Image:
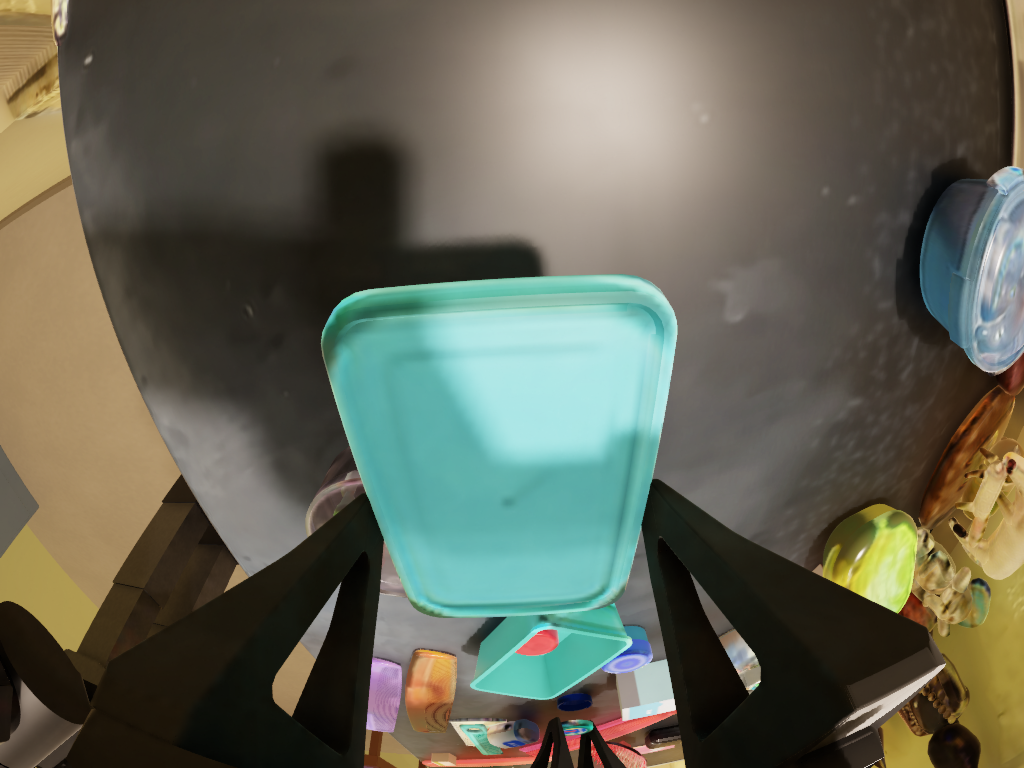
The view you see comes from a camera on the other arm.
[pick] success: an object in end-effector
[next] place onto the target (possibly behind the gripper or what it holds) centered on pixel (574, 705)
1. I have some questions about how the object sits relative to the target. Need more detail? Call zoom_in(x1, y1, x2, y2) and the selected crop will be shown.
zoom_in(500, 650, 600, 750)
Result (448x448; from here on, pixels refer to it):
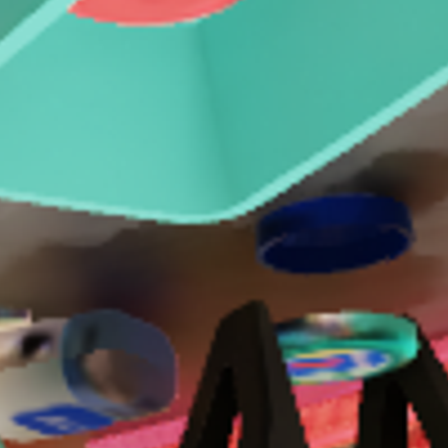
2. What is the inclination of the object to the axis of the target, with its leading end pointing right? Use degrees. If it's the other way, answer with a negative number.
2
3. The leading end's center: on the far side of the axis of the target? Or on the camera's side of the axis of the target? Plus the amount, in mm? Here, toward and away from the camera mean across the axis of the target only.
Unclear from this view: probably between 2 mm to the camera's side and 12 mm to the far side. A closer look or another angle would help.
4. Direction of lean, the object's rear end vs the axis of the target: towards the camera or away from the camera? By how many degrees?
0 degrees
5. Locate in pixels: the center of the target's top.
(335,250)
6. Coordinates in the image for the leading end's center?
(330,337)
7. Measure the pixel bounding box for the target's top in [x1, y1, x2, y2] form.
[254, 223, 415, 275]
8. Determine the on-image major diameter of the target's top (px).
162
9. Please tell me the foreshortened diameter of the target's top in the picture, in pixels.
48
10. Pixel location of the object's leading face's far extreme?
(333,359)
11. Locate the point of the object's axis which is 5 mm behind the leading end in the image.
(332,357)
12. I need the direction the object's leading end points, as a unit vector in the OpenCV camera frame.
[0.01, -0.50, 0.87]
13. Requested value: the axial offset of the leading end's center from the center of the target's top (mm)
20
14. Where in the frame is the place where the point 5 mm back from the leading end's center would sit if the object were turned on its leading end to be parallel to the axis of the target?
(332,357)
